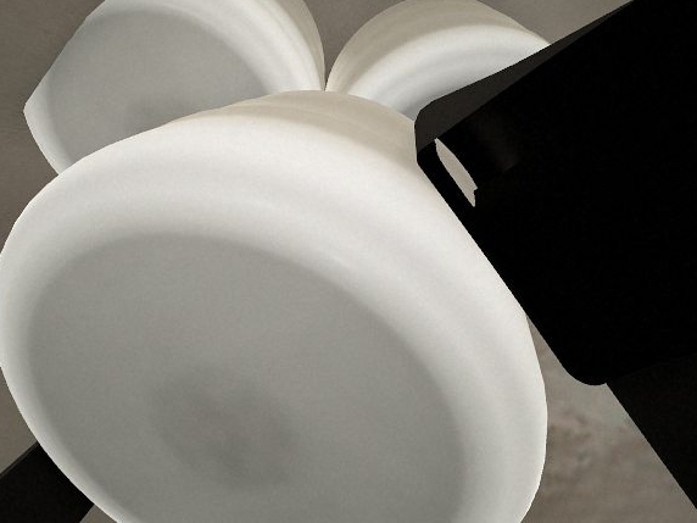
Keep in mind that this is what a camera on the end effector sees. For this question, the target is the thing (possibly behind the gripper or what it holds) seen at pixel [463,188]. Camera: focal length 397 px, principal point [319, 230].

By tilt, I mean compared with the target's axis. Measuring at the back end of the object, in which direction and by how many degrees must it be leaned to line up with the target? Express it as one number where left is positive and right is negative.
-8.4°

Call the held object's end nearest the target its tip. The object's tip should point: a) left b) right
a

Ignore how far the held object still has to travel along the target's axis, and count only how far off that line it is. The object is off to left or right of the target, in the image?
Left

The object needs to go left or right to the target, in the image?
Right

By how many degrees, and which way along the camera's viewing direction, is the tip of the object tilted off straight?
17.4° away from the camera

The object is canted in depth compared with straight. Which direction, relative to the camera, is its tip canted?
Away from the camera
